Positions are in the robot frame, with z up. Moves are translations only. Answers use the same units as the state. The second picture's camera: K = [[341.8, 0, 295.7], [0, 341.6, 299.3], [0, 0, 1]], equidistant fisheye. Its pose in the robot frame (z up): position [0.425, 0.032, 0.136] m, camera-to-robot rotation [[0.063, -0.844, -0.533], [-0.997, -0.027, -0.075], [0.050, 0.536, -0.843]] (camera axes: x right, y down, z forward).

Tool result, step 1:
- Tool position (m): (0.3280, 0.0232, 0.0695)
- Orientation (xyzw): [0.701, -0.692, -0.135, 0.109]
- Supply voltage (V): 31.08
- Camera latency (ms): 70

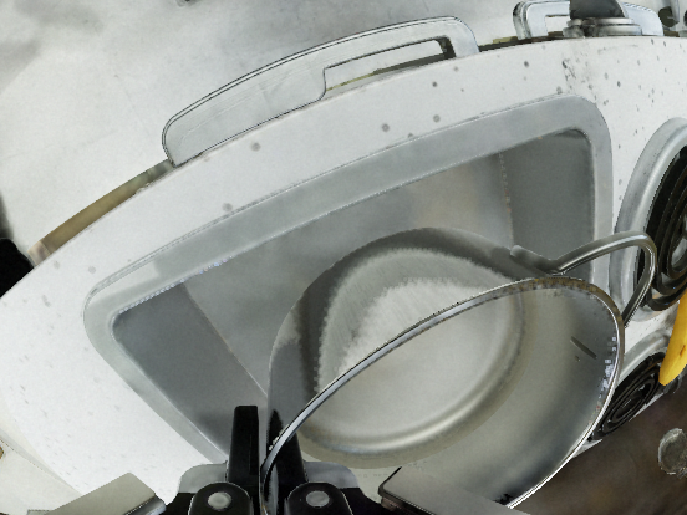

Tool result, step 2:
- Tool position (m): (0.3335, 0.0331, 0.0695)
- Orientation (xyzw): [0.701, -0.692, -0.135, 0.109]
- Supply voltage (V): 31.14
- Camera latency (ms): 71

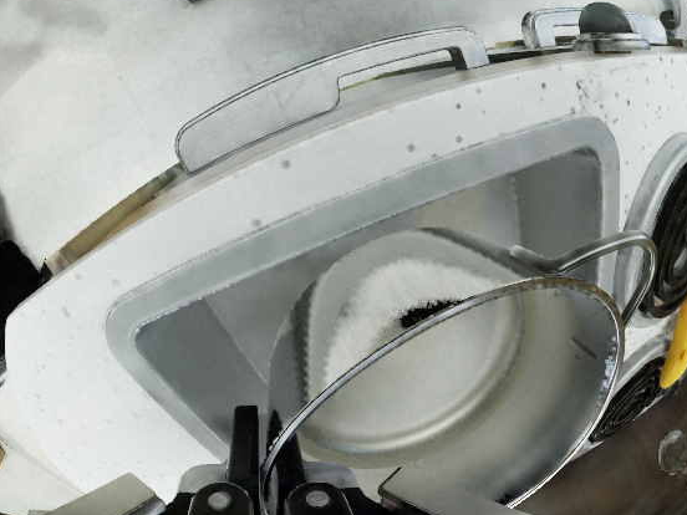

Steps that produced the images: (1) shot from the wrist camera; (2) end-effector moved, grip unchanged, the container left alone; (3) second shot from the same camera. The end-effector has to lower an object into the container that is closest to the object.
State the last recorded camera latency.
71 ms
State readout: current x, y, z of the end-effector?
(0.3335, 0.0331, 0.0695)
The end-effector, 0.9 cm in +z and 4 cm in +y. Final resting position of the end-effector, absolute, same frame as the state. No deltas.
(0.3335, 0.0731, 0.0785)
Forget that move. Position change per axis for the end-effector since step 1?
(0.0055, 0.0099, 0.0000)
